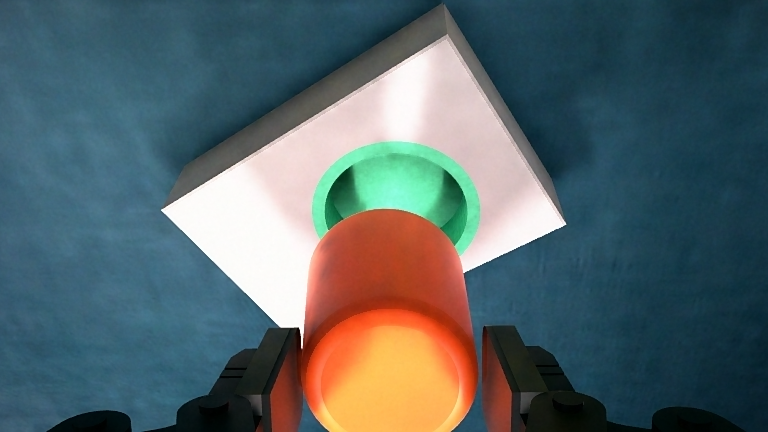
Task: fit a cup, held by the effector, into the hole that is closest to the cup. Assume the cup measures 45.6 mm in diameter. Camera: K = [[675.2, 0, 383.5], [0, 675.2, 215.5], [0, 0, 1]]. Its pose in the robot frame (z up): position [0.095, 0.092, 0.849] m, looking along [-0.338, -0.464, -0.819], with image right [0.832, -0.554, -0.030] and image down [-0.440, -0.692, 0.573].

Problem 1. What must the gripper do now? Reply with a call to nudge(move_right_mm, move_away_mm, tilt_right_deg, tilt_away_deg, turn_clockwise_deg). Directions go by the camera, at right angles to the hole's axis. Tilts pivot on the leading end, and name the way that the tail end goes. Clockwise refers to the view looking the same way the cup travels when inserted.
nudge(2.4, -4.0, -1, 15, 0)

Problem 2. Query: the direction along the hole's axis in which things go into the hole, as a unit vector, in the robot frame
[0.00, 0.00, -1.00]

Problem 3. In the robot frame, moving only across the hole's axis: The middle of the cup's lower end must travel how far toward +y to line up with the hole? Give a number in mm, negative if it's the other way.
1.9

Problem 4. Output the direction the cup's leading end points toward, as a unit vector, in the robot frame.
[-0.16, -0.21, -0.96]

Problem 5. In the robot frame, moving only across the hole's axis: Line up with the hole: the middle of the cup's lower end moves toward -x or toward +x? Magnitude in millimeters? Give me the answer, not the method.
+x, 4.3 mm
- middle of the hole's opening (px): (395, 215)
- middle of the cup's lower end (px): (385, 281)
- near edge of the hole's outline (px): (398, 153)
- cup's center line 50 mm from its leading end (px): (383, 377)
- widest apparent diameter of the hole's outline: 143 px
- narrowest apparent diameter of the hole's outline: 117 px
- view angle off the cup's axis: 25°
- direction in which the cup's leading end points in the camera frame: [0.01, -0.34, 0.94]
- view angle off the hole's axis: 35°

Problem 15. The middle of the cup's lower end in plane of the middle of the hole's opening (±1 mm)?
no
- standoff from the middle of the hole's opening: 28.3 mm
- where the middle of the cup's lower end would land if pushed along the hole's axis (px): (387, 225)
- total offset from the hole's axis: 4.7 mm
